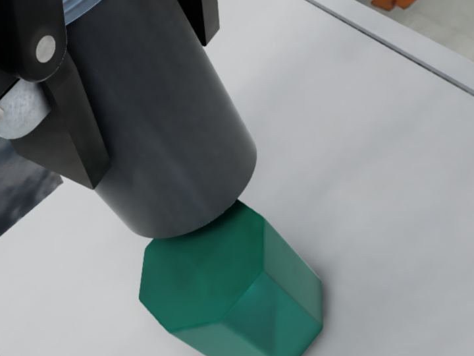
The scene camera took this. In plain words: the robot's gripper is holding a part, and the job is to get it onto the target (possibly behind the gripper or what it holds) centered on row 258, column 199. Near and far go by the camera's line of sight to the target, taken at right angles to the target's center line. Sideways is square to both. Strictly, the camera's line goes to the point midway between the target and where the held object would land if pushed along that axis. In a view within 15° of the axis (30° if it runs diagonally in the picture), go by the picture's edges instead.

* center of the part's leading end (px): (188, 179)
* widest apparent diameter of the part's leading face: 153 px
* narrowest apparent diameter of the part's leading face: 92 px
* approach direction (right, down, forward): [0.44, 0.51, 0.74]
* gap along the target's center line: 4.1 mm
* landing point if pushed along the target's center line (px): (196, 186)

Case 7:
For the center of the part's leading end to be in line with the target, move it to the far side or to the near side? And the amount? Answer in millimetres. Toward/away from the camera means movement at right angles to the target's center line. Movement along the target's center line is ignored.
20.0 mm to the near side

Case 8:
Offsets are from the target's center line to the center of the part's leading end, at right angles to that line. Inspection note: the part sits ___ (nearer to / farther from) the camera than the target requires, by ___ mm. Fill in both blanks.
Farther from, 20.0 mm

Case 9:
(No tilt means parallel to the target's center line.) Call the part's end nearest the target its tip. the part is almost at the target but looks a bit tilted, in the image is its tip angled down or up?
its tip is angled down.

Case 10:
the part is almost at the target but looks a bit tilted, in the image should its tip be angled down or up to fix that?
its tip should be angled up.
